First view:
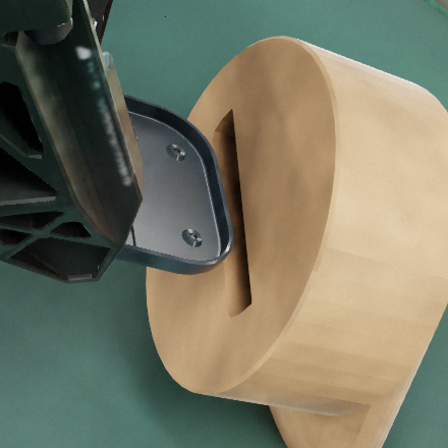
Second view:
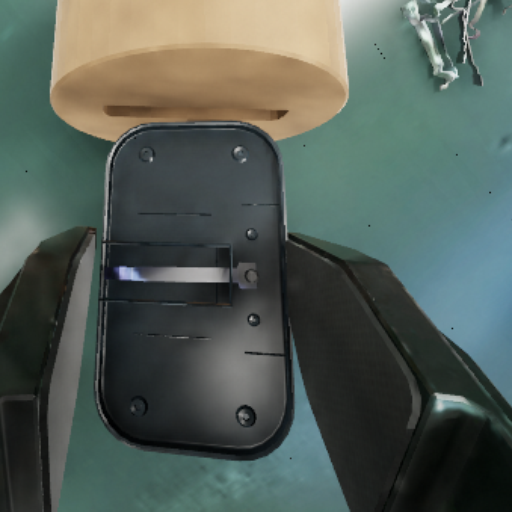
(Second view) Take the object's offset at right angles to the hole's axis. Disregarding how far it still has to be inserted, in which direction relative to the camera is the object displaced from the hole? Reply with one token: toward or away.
toward
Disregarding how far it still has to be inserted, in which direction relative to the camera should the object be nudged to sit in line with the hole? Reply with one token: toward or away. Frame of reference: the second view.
away
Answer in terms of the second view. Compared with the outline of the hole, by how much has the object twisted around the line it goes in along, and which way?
Anticlockwise, 10°.
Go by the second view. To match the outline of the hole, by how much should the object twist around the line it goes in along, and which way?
Clockwise, 10°.
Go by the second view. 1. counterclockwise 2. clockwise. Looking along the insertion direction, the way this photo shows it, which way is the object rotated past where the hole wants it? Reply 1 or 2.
1
